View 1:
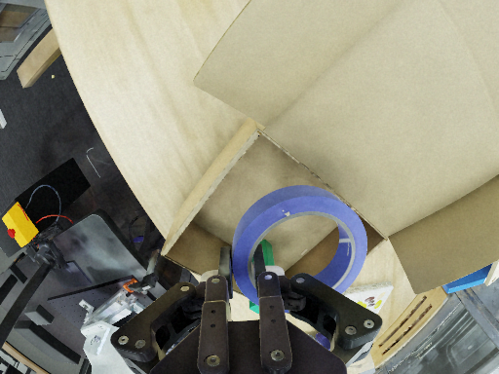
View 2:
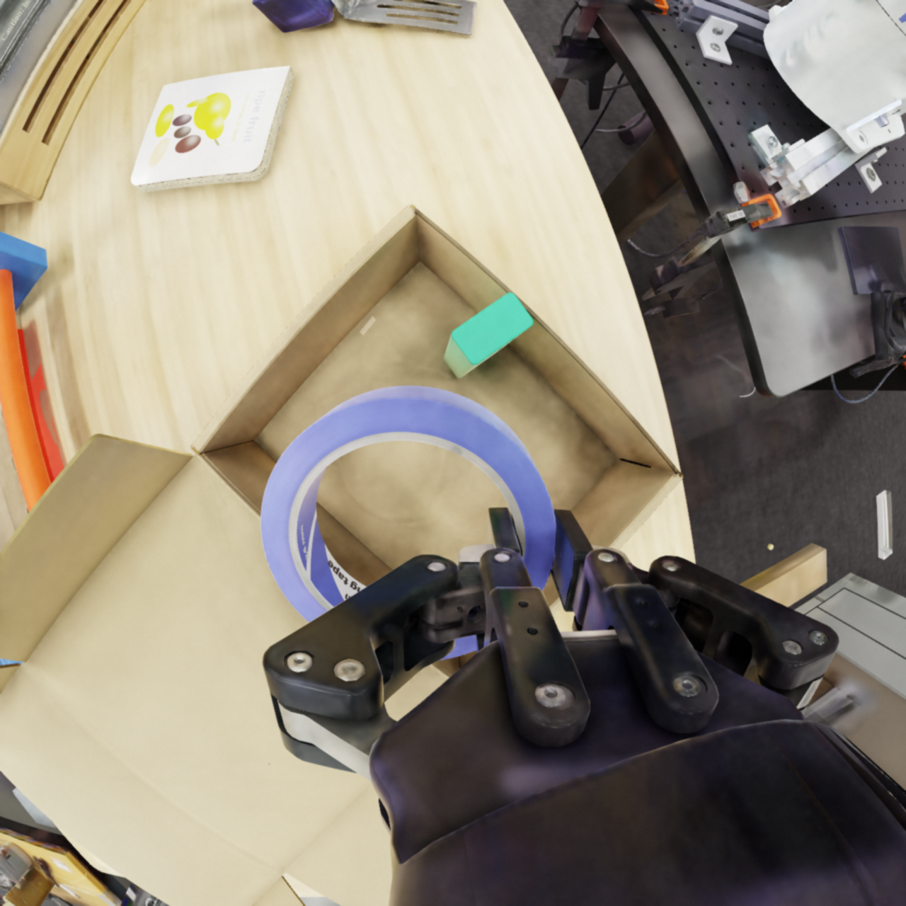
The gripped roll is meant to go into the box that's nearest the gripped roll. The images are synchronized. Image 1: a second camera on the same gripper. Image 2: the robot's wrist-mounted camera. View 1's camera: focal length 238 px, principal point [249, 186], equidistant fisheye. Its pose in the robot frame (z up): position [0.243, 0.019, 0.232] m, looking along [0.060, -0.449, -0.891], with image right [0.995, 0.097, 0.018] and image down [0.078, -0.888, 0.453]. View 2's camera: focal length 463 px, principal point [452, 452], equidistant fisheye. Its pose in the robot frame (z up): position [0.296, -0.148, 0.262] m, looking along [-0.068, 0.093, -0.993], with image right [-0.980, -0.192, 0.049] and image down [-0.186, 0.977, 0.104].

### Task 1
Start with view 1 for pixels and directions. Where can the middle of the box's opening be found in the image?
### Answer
[280, 251]
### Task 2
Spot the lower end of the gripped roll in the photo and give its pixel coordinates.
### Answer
[296, 246]
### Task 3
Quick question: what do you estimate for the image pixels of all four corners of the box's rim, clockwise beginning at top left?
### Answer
[260, 133], [385, 238], [289, 313], [164, 254]
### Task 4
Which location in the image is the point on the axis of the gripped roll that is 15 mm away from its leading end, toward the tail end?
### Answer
[300, 255]
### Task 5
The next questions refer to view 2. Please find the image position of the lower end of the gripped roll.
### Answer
[411, 518]
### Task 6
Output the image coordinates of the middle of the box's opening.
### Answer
[439, 463]
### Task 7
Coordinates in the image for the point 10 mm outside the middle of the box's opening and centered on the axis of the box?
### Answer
[440, 466]
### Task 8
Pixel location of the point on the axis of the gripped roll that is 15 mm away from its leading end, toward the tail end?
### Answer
[407, 536]
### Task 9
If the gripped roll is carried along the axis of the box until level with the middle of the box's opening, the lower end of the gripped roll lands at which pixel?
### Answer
[412, 509]
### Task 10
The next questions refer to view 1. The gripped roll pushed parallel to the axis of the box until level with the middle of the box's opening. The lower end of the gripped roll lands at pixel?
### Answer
[292, 233]
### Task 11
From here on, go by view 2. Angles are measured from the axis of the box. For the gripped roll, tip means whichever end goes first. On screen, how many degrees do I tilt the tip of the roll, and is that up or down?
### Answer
11°, down
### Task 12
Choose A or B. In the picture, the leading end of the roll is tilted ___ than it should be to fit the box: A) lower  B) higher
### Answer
B
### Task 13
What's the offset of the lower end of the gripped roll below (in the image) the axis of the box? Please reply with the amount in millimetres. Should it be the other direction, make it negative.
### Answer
19
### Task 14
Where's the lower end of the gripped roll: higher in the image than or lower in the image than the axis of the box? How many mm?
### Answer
19 mm lower
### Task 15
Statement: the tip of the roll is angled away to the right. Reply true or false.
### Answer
true
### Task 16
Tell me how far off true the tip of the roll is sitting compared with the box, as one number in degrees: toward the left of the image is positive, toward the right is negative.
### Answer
-3°
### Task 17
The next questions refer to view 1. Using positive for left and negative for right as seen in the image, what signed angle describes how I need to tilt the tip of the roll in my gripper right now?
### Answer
-4°
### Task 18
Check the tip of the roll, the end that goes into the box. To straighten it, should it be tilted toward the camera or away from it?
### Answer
Toward the camera
